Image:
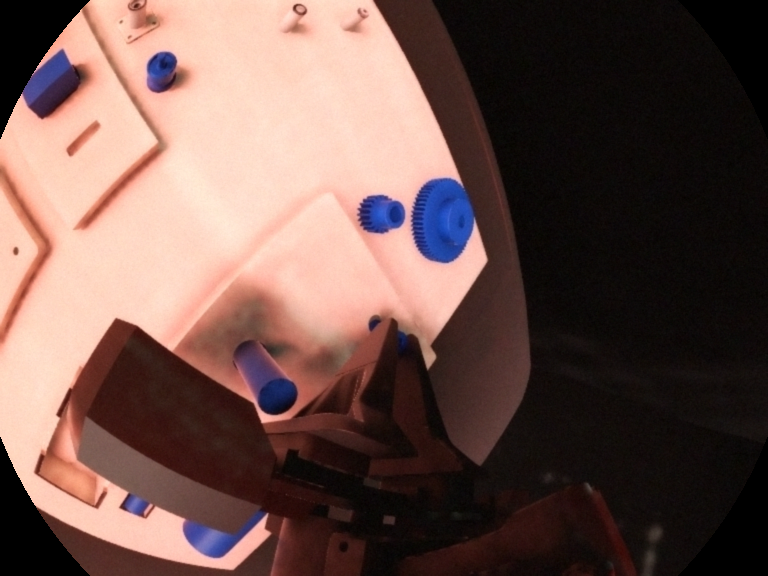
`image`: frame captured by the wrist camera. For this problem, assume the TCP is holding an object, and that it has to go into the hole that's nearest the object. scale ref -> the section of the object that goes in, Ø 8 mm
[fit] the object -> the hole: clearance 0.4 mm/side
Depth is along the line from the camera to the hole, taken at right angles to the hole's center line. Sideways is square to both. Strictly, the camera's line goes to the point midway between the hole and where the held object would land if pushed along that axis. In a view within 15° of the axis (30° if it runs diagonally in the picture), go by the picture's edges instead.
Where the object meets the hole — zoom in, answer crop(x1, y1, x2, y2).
crop(340, 270, 440, 370)
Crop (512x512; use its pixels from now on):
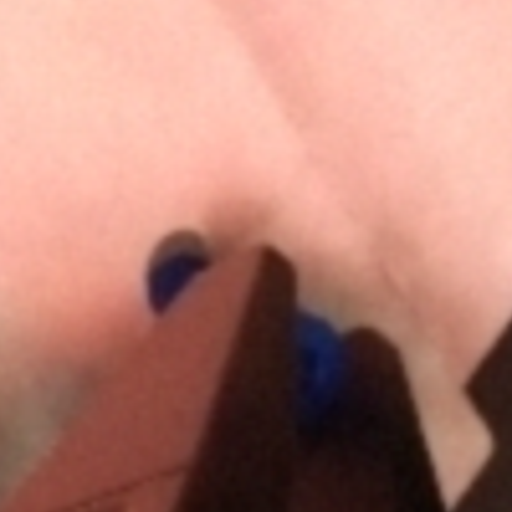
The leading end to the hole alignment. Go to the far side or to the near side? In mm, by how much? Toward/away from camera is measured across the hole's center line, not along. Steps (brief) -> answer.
Leading end at [179, 286], hole at [178, 267]
Gap along the axis ≈ 1.8 mm
Pushed straight in, it lands at [170, 281]
Its miss has a component of 1.4 px to the near side
Scale that way ≈ 6.36 px/mm
Offset = 1.4 / 6.36 = 0.2 mm
So: 0.2 mm to the far side
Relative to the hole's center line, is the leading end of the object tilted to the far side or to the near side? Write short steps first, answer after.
Leading end at [179, 286]
10 mm back along its center line: [215, 315]
If it were straight, that would be at [239, 314]
The difference has a component of 18.1 px to the near side
At about 6.43 px/mm, that's 18.1 / 6.43 = 2.8 mm
Its back end leans asin(2.8 / 10) = 16° that way, so its leading end points to the far side
So: Far side
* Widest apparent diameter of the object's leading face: 73 px
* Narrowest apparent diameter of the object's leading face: 63 px
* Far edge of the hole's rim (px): [203, 279]
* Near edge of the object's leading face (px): [150, 271]
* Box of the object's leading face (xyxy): [146, 251, 212, 320]
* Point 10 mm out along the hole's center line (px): [236, 294]
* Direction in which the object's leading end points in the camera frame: [-0.40, -0.19, 0.90]
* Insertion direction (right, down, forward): [-0.66, -0.21, 0.73]
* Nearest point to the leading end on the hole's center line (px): [188, 271]
